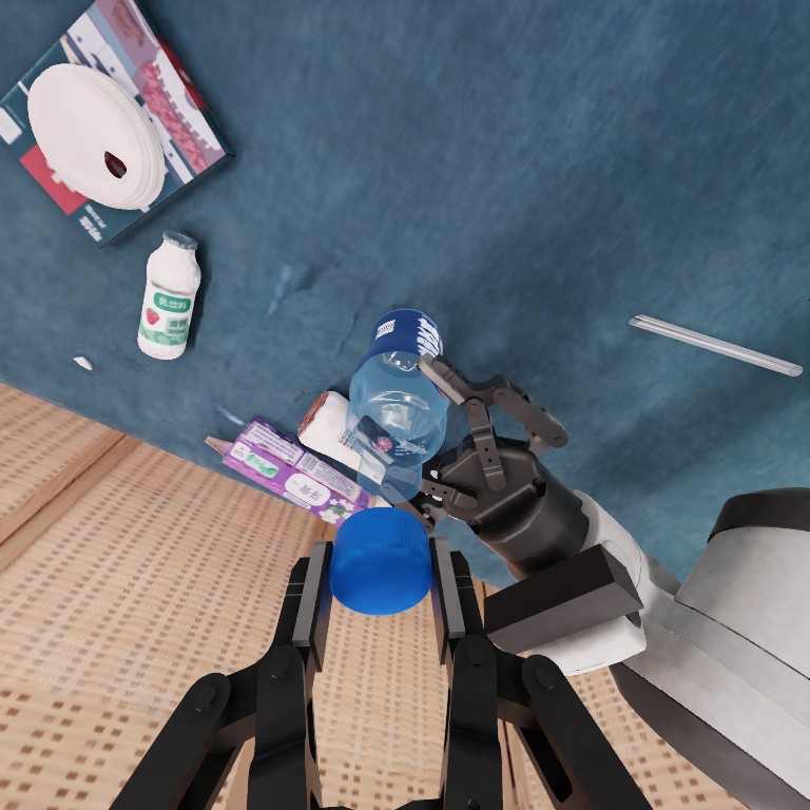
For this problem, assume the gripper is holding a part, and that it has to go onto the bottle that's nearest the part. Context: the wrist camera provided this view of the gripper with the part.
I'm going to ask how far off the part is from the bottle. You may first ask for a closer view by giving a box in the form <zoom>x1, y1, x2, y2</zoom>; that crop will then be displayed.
<zoom>280, 410, 510, 640</zoom>
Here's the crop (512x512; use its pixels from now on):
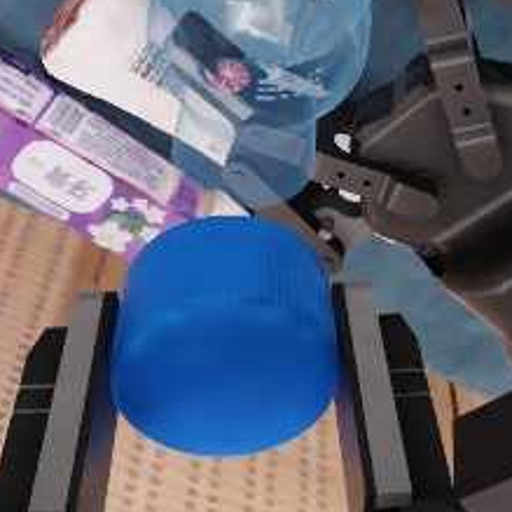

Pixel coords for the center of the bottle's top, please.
[242, 160]

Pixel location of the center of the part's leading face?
[226, 294]

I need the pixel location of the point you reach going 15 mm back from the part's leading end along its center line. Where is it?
[226, 361]

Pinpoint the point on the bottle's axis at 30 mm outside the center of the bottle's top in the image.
[230, 272]

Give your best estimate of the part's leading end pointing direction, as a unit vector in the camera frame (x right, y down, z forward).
[-0.05, -0.43, 0.90]

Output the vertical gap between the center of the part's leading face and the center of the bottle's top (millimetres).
34.6

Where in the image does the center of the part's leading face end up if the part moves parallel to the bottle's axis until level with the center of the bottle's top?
[242, 162]

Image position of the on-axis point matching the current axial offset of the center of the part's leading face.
[227, 292]

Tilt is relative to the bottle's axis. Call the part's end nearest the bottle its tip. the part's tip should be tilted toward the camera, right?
yes

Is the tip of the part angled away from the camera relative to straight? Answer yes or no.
yes

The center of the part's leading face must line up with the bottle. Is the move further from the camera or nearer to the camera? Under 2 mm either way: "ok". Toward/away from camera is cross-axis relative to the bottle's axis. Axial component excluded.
ok
